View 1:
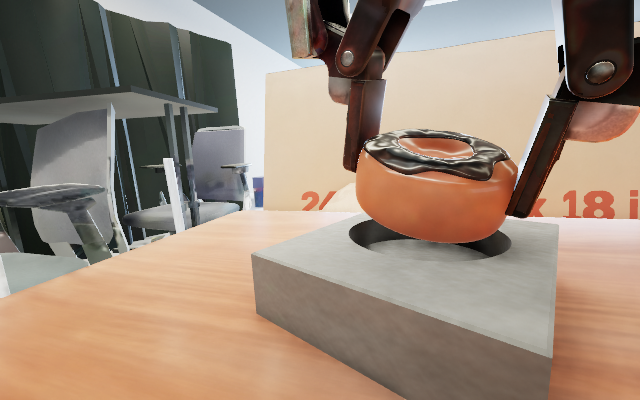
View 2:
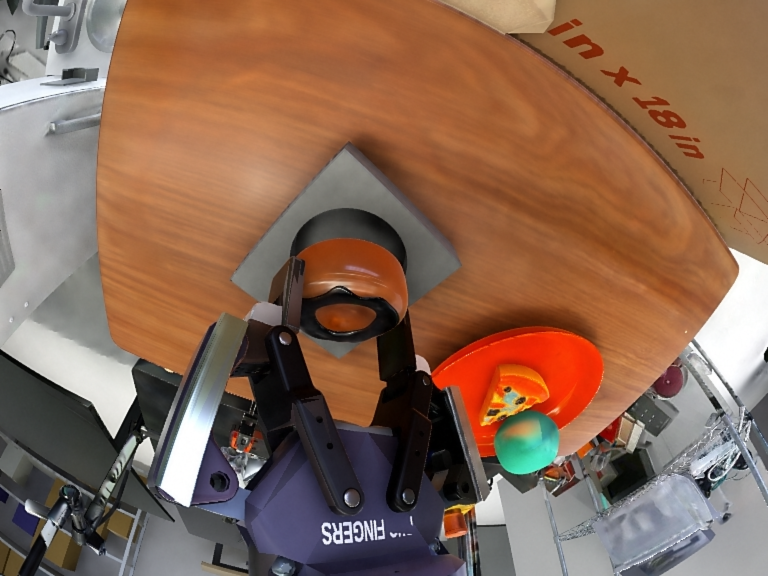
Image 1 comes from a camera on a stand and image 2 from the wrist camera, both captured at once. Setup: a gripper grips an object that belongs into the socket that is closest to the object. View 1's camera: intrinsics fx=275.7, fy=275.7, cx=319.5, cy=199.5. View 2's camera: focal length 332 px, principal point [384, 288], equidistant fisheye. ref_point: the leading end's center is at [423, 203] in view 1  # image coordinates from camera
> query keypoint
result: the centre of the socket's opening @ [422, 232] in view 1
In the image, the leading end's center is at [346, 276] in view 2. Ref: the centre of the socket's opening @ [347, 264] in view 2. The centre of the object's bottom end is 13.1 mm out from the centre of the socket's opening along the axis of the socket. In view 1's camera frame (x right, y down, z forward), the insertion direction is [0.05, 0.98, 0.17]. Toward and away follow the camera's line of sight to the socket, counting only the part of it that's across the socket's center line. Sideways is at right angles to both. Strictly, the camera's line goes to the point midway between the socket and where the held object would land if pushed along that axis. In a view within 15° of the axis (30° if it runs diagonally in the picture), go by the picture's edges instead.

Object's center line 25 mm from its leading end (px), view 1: [436, 148]
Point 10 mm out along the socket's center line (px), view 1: [422, 210]
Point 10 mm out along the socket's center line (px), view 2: [346, 273]
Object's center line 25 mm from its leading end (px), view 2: [345, 318]
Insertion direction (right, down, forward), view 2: [-0.01, -0.55, 0.84]
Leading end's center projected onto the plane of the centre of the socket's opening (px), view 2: [348, 264]
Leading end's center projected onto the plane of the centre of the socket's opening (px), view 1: [422, 232]
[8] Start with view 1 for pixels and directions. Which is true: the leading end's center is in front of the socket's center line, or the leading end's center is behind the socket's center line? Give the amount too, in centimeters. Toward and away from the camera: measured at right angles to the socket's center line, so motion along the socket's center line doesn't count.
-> 0.0 cm
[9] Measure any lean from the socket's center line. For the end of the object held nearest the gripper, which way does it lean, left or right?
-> right
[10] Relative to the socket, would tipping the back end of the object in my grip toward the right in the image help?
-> No
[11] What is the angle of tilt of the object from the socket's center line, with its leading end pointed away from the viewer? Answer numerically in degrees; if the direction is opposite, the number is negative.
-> 17
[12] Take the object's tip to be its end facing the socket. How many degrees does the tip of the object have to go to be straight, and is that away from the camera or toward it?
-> 17°, toward the camera
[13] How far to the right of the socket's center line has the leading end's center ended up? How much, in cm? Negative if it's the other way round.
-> 0.0
